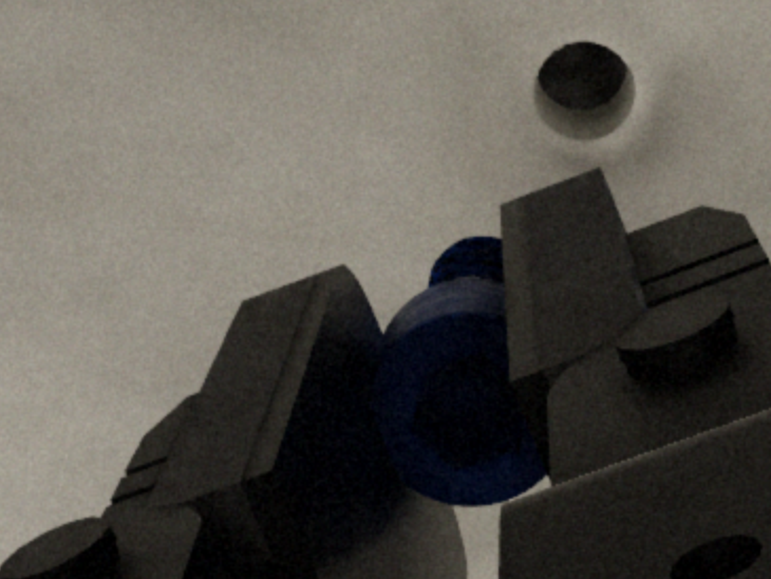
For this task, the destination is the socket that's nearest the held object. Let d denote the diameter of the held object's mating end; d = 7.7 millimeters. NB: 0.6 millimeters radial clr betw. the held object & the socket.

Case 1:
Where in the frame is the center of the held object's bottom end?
x=482, y=285
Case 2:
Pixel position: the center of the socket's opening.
x=584, y=91
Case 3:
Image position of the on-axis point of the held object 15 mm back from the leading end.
x=475, y=350
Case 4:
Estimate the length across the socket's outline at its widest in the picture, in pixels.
99
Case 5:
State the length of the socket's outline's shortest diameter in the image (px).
95
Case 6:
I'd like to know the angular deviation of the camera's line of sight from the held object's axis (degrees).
16
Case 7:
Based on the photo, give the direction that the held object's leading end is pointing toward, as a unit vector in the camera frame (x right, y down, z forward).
[0.04, -0.20, 0.98]
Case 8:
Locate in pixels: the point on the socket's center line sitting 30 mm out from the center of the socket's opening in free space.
x=593, y=167
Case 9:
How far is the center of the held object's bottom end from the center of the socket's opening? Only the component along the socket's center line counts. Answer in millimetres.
Unclear when looking along the axis: probably 38 to 57 mm. A look from the side would help.
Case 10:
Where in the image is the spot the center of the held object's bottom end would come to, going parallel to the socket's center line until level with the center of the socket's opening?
x=495, y=155
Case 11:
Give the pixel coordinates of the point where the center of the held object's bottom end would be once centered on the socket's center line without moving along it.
x=597, y=204
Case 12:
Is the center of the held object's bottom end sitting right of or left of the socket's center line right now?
Left
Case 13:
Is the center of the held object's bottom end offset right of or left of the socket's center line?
Left
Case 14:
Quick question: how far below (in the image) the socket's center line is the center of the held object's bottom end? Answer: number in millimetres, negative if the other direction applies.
6
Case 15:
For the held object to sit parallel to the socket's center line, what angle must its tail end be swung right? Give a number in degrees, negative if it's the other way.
0
